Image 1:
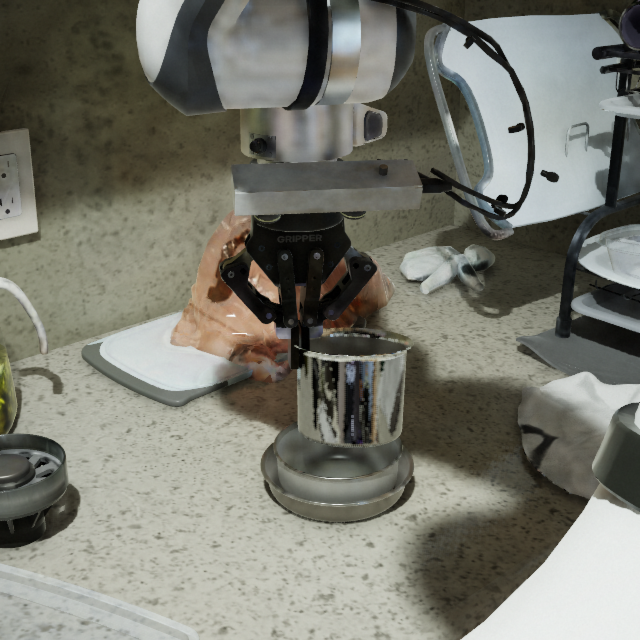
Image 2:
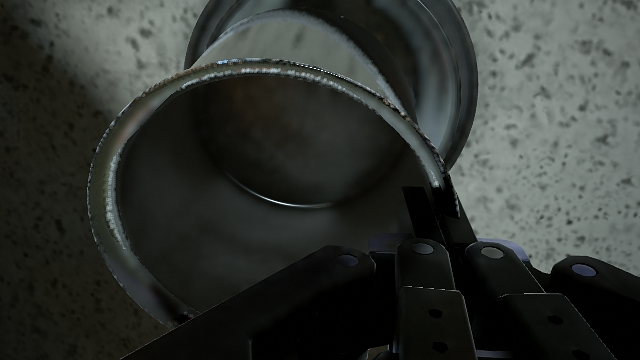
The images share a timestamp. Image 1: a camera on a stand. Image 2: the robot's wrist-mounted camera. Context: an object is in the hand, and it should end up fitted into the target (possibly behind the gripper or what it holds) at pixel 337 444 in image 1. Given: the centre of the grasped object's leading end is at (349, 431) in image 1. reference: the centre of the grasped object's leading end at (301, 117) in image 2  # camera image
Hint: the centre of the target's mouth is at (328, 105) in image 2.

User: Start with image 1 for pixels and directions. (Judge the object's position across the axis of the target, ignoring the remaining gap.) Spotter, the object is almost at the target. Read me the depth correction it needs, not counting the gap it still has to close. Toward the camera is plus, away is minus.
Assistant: +4.9 mm
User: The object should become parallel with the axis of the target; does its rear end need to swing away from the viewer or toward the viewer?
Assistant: toward
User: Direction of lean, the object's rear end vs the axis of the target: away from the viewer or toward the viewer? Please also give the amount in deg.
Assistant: 11° away
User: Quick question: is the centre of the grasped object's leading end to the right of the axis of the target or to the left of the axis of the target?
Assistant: right
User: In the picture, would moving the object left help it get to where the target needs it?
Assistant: Yes
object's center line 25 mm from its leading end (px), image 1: (350, 403)
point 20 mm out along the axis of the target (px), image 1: (338, 423)
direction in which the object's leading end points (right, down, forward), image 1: [-0.02, 0.98, 0.21]
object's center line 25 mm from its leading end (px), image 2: (294, 145)
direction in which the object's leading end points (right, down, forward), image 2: [0.08, -0.52, 0.85]
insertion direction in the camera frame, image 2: [0.03, -0.36, 0.93]
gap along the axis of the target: 9.8 mm
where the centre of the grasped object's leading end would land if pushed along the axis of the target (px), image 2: (302, 111)
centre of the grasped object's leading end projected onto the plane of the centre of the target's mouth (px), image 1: (349, 441)
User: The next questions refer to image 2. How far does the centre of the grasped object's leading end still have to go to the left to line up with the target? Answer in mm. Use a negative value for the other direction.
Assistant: -10.9
